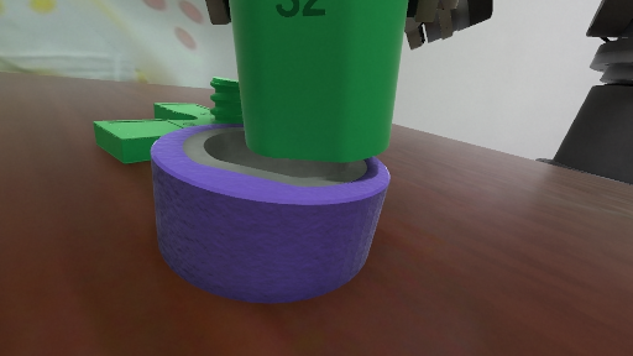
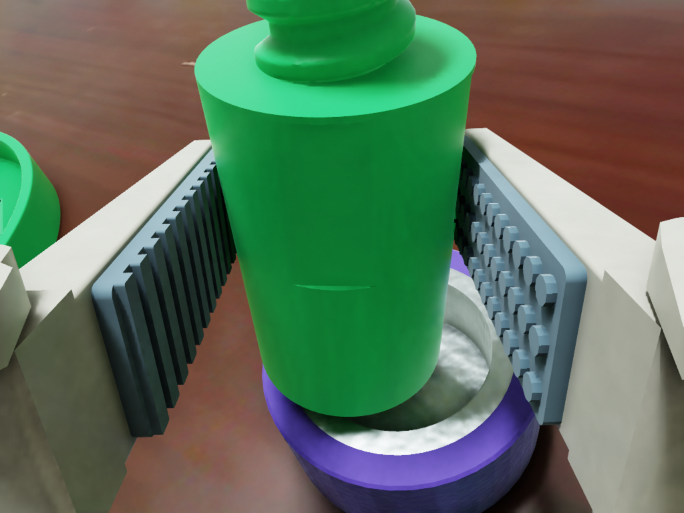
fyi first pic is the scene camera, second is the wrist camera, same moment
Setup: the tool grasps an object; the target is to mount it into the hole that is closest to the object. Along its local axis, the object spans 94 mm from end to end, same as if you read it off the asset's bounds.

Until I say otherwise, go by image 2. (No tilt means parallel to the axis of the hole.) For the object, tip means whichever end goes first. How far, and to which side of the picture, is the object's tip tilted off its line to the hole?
9° to the left
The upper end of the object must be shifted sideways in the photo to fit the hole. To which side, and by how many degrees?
Left, 9°
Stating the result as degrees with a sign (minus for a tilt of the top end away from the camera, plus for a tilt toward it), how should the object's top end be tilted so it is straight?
+3°
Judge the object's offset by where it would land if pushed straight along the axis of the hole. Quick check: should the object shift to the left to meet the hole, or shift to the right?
It should shift to the right.
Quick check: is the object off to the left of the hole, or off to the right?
It's off to the left.
